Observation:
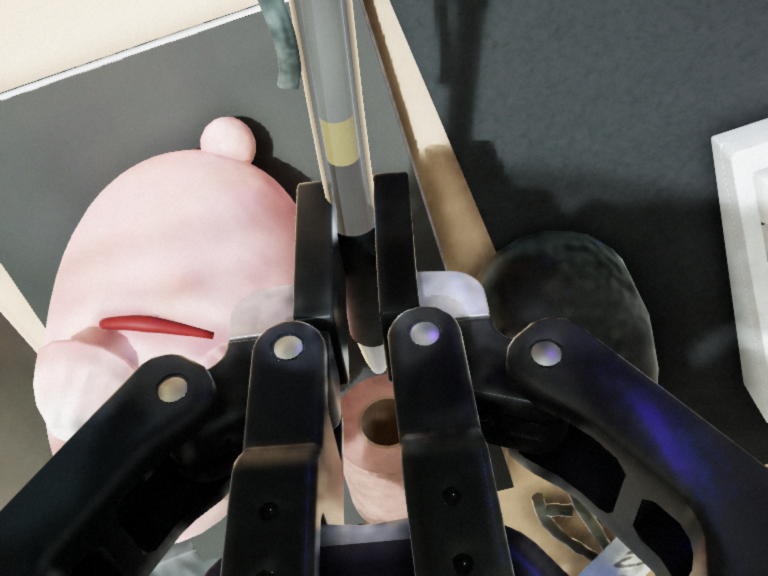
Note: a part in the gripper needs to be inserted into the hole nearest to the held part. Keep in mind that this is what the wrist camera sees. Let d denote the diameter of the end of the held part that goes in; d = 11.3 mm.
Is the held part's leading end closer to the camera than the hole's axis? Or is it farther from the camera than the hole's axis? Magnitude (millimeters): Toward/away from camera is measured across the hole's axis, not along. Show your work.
Leading end at (378, 368), hole at (387, 421)
Gap along the axis ≈ 30.8 mm
Pushed straight in, it lands at (390, 426)
Its miss has a component of 4.8 px closer to the camera
Scale that way ≈ 3.03 px/mm
Offset = 4.8 / 3.03 = 1.6 mm
Answer: Closer, 1.6 mm
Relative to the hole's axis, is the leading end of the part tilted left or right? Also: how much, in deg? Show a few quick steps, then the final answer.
Leading end at (378, 368)
50 mm back along its center line: (359, 236)
If it were straight, that would be at (353, 237)
The difference has a component of 5.5 px right
At about 4.77 px/mm, that's 5.5 / 4.77 = 1.2 mm
Its tail end leans asin(1.2 / 50) = 1° that way, so its leading end points left
Answer: Left, 1°
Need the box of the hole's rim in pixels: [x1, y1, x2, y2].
[361, 398, 413, 445]
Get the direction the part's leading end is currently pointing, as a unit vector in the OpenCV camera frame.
[0.08, 0.63, 0.77]
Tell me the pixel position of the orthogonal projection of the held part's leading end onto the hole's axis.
(376, 363)
